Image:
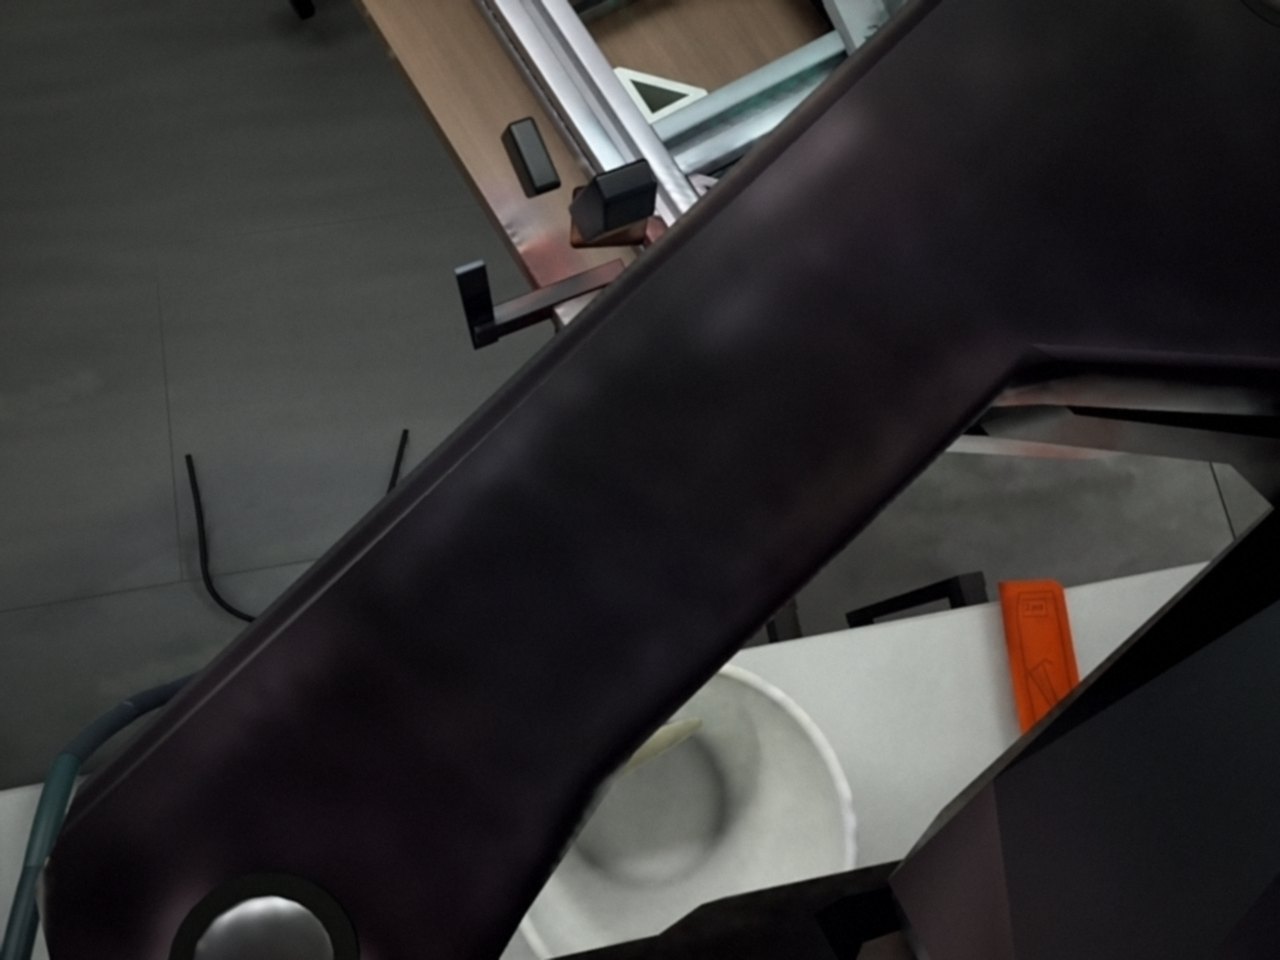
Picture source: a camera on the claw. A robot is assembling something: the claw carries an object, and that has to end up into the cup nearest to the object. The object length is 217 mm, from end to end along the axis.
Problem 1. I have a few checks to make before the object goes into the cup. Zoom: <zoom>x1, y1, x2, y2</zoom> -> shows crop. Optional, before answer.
<zoom>320, 180, 1100, 960</zoom>
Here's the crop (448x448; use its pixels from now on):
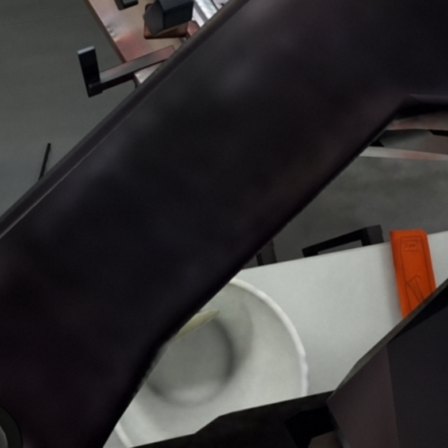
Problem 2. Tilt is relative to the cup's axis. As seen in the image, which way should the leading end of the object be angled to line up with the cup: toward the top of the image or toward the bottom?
bottom
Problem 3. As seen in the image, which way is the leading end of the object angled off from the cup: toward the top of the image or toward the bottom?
top
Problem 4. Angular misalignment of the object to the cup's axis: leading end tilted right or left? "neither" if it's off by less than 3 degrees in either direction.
Right
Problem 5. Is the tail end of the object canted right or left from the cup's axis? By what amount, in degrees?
22 degrees left
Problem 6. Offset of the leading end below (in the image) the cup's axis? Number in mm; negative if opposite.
-27.9
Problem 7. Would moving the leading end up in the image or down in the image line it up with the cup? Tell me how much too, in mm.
27.9 mm down
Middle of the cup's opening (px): (208, 378)
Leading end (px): (216, 311)
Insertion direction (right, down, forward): [-0.09, 0.23, 0.97]
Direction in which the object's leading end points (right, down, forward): [0.30, 0.06, 0.95]
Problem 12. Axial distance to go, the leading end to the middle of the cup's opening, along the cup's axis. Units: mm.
Unclear from nearly end-on: roughly 0 to 8 mm. A side view would settle it.
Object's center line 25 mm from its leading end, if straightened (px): (226, 312)
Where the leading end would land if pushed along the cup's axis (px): (215, 311)
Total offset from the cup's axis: 28.1 mm
